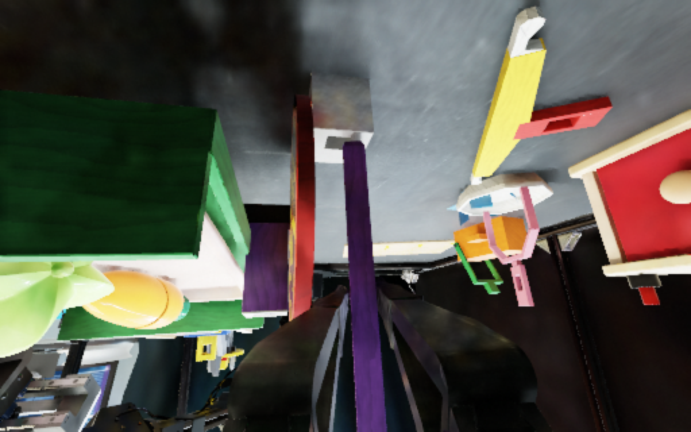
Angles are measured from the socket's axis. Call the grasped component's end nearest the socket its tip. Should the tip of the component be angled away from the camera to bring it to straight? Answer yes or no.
yes
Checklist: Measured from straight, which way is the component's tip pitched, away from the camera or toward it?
The tip is pitched 2.4° toward the camera.
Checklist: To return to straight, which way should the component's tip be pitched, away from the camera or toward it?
The tip should be pitched 2.4° away from the camera.
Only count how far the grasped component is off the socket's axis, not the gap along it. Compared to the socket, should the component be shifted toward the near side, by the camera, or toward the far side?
Toward the far side, 2.2 mm.
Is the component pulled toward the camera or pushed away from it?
pulled
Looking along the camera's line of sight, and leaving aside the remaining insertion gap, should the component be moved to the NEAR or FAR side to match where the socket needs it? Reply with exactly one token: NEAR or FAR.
FAR
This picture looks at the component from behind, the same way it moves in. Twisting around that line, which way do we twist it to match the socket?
Clockwise.
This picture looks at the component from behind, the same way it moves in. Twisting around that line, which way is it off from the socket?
Counterclockwise.
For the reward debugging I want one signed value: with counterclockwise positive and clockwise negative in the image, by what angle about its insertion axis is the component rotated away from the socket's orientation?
13.7°
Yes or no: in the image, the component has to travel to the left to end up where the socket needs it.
Yes
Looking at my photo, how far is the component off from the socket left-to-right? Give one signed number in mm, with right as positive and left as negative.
+8.7 mm
